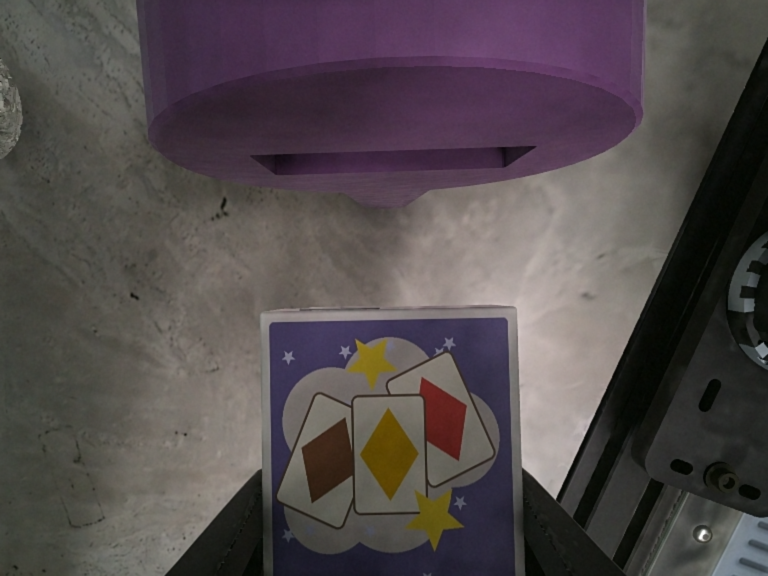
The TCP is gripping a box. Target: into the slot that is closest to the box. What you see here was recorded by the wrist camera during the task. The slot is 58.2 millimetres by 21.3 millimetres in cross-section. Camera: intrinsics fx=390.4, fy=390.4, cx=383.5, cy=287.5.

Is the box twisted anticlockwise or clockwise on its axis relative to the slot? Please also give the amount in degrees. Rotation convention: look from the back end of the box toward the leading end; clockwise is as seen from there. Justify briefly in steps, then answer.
Across its leading end, its midline runs from (270, 308) to (504, 304)
Matched to the slot, that would run from (270, 308) to (504, 304)
So it's rolled about 0°
So: 0°
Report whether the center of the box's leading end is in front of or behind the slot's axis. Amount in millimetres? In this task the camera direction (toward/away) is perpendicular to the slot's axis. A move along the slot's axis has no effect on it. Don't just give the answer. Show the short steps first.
Leading end at (387, 306), slot at (391, 162)
Gap along the axis ≈ 33.0 mm
Pushed straight in, it lands at (383, 162)
Its miss has a component of 0.3 px toward the viewer
Scale that way ≈ 0.98 px/mm
Offset = 0.3 / 0.98 = 0.3 mm
So: 0.3 mm in front
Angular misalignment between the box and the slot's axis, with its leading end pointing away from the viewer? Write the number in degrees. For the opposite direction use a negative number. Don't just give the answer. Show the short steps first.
If it were straight, the box would be seen about 98° from end-on
It's seen about 92° from end-on
Its back end leans 98 - 92 = 6° toward the viewer, so its leading end points away from the viewer
So: 6
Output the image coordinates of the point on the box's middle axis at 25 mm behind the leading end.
(390, 413)
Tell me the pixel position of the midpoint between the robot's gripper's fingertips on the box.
(392, 476)
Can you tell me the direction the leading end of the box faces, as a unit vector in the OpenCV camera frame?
[-0.02, -1.00, 0.02]
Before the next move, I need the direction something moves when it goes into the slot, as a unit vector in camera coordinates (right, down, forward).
[-0.03, -0.99, -0.10]
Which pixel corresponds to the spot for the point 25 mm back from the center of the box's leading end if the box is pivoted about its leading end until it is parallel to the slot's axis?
(391, 408)
